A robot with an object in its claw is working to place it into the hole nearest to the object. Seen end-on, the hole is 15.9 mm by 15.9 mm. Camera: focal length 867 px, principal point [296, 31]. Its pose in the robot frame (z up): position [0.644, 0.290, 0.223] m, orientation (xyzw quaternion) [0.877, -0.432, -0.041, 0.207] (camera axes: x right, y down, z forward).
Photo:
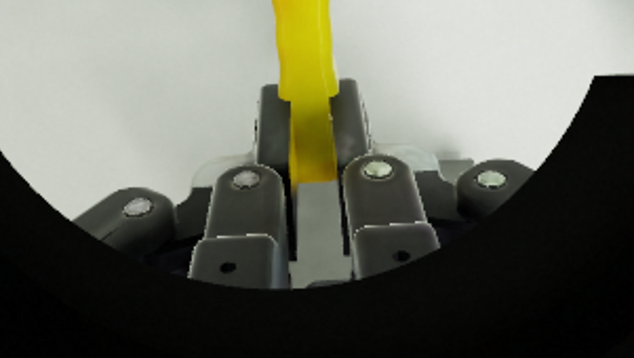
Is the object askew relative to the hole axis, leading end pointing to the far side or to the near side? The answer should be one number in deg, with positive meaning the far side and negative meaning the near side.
0
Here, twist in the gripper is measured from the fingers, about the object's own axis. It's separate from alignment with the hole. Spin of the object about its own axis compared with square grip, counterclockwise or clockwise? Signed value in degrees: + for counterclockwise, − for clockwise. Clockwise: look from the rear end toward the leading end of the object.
-3
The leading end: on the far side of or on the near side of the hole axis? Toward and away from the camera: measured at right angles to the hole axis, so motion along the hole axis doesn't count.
Far side
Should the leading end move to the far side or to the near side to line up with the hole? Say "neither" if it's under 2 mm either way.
Near side
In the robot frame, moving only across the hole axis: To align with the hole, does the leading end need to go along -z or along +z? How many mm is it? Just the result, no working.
+z, 3.7 mm
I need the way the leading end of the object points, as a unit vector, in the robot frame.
[-0.73, -0.68, 0.00]
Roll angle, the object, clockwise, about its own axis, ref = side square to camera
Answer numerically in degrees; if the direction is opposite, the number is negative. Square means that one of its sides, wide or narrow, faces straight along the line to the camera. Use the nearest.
4
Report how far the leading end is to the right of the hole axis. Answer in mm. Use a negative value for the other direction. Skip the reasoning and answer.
-2.5
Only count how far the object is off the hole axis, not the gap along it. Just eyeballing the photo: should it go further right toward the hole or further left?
It should go further right.
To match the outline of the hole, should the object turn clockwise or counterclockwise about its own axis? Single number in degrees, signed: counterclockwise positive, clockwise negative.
1
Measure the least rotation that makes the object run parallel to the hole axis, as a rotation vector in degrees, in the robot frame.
[0, 0, 0]
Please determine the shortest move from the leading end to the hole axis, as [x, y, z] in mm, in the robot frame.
[1.5, -1.6, 3.7]
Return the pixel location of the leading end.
[315, 173]
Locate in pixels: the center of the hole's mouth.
[337, 302]
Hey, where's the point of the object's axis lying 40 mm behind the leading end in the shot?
[303, 10]
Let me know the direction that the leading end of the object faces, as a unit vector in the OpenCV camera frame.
[0.08, 0.91, 0.40]
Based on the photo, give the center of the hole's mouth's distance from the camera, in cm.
21.7 cm
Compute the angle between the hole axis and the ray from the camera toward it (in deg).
48 degrees
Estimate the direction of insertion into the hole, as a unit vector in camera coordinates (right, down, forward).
[0.08, 0.91, 0.41]
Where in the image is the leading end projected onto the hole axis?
[327, 180]
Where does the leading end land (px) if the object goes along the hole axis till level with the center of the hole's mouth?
[326, 292]
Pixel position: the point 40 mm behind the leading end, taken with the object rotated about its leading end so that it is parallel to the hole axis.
[301, 10]
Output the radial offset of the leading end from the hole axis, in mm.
4.3 mm
